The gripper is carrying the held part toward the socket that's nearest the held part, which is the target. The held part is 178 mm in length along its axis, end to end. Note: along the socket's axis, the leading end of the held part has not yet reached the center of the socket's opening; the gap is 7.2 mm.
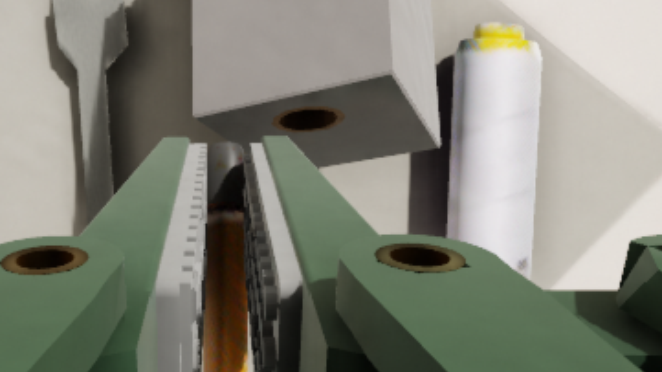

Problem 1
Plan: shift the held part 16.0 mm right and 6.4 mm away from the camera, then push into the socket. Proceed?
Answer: Yes. It's already straight, so go ahead.
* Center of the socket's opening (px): (308, 120)
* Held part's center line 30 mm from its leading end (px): (225, 306)
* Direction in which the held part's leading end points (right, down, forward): [0.01, -0.98, 0.18]
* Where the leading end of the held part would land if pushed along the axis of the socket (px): (224, 111)
